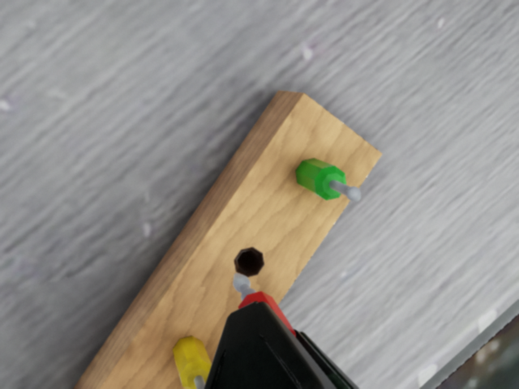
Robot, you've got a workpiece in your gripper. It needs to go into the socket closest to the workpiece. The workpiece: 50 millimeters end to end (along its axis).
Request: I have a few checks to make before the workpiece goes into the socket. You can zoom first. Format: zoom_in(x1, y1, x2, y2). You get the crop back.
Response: zoom_in(160, 210, 290, 340)
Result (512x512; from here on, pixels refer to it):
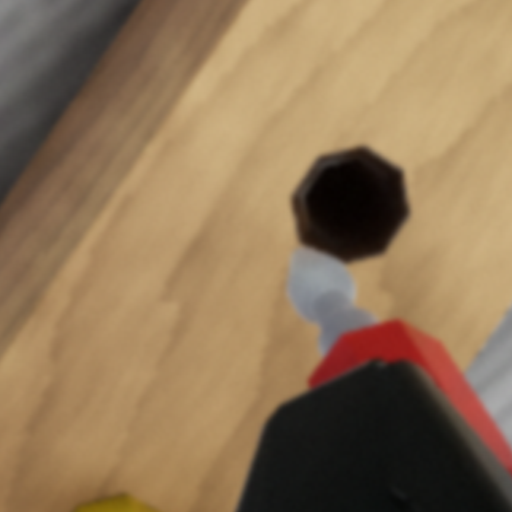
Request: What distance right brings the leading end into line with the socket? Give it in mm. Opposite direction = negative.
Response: 6.9
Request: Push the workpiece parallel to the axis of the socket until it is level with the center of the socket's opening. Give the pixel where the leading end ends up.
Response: (261, 201)
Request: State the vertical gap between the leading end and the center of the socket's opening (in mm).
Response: 13.0 mm
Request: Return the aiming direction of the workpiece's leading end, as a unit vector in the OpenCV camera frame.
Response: [-0.31, -0.36, 0.88]
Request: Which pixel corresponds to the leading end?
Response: (301, 256)
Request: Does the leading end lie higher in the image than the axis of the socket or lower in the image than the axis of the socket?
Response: Higher
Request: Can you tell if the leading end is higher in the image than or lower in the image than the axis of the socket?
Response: Higher
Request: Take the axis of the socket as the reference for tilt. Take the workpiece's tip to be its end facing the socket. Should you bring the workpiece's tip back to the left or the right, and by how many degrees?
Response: The right, 3°
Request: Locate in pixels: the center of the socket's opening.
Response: (350, 205)
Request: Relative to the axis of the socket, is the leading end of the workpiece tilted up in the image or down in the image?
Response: Up
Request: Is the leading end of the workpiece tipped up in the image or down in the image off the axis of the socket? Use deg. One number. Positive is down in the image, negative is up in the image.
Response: -10
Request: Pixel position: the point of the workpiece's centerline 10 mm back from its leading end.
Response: (343, 327)
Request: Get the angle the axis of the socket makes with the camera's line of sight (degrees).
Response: 23°
